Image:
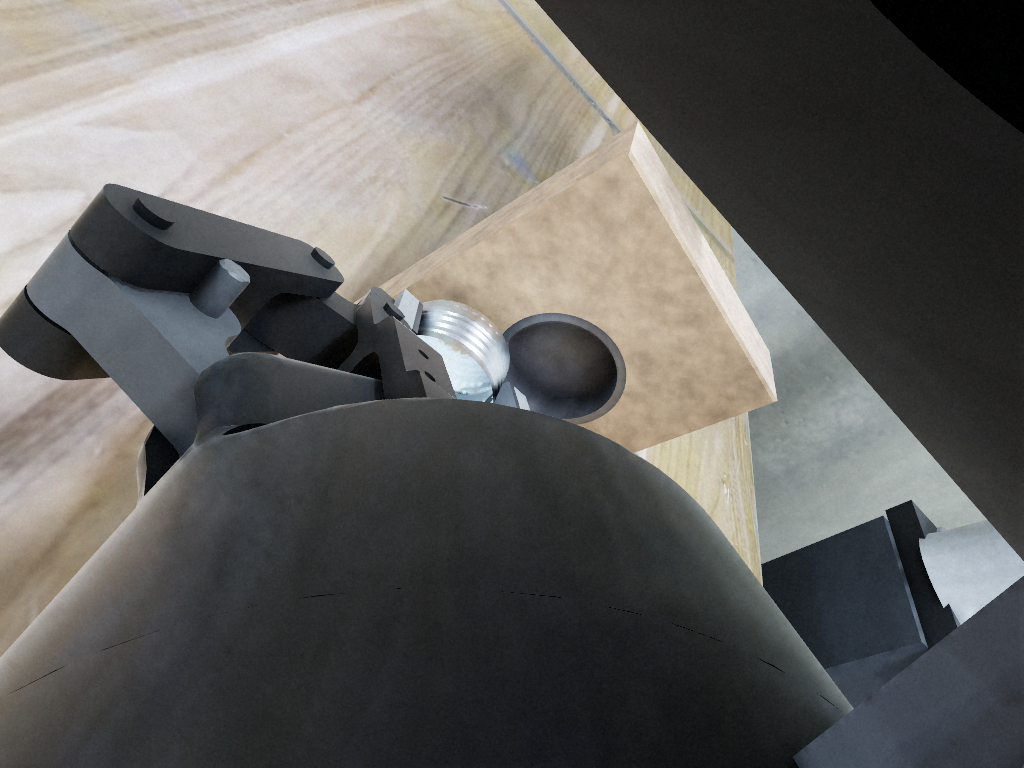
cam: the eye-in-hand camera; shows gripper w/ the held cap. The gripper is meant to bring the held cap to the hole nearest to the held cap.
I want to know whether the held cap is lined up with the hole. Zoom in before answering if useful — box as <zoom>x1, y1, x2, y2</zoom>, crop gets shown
<zoom>240, 40, 680, 480</zoom>
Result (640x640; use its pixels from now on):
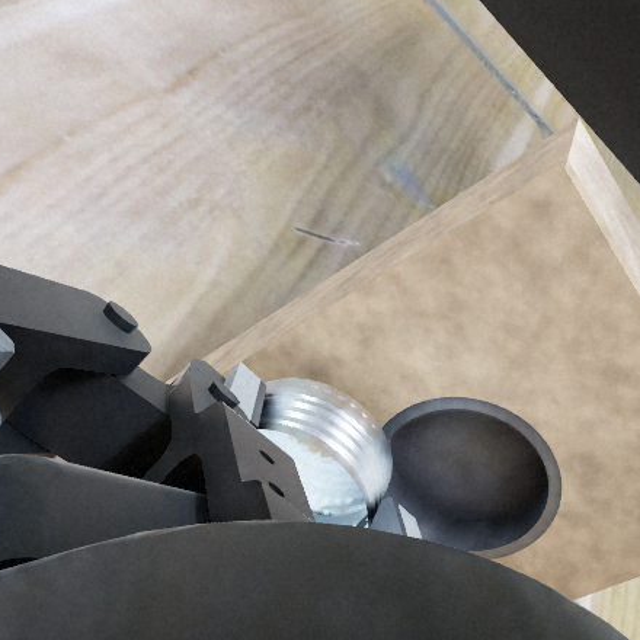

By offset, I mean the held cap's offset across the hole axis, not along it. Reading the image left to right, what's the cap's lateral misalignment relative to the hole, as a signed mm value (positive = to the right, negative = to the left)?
-32.0 mm

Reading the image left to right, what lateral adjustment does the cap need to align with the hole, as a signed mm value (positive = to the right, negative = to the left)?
+32.0 mm

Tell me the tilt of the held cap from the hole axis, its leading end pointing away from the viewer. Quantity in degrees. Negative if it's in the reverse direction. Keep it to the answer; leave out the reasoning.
-5

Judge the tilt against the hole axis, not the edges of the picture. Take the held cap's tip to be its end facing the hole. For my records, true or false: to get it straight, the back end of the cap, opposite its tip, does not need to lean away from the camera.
True

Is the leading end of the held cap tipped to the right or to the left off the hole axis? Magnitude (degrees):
Right, 1 degree
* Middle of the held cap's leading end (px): (312, 448)
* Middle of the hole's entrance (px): (462, 483)
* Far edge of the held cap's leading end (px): (293, 505)
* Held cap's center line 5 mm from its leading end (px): (304, 462)
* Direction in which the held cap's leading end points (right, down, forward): [0.26, -0.63, 0.73]
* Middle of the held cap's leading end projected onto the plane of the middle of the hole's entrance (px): (321, 430)
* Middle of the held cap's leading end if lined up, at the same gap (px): (456, 503)
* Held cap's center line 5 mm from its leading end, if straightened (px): (304, 461)
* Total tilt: 5 degrees
